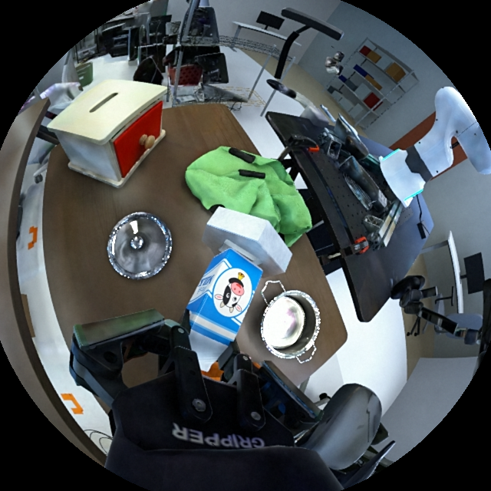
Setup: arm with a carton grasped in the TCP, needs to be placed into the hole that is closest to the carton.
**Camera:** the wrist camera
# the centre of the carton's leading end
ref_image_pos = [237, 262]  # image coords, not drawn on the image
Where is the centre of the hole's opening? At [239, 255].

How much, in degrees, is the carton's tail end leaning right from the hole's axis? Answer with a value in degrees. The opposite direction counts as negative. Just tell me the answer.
2
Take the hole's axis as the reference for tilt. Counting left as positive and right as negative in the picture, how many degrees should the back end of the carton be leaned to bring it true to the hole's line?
2°
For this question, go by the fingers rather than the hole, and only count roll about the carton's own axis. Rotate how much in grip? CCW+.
+7°
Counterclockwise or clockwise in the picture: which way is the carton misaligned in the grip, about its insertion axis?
clockwise
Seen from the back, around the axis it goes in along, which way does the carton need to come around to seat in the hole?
Counterclockwise
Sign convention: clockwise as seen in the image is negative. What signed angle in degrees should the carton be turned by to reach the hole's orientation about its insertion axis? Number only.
11
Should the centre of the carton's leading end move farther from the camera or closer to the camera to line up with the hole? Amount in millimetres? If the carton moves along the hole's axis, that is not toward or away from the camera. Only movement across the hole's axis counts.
Can't tell exactly from this view: somewhere between 9.0 mm closer and 4.0 mm farther. A closer look or another angle would help.
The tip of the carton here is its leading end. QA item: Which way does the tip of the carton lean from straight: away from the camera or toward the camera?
The tip leans 8° away from the camera.
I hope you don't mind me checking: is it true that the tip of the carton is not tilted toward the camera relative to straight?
Yes
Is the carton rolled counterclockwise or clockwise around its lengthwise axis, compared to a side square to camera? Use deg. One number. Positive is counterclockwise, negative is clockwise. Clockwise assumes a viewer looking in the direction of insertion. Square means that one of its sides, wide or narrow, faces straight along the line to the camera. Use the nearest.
-21
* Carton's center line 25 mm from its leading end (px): [227, 284]
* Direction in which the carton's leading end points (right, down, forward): [0.38, -0.77, 0.52]
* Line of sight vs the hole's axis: 70°
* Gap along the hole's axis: 7.4 mm
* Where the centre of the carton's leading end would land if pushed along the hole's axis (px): [241, 256]
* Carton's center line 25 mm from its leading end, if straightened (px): [225, 284]
